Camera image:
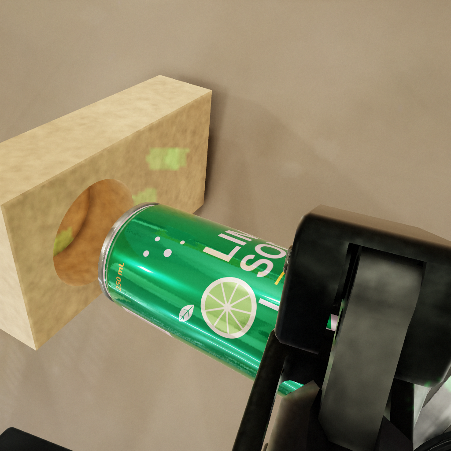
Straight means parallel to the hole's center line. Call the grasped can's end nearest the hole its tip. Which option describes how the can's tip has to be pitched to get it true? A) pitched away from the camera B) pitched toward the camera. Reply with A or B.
B
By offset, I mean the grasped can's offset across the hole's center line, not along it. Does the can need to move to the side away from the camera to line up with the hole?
No
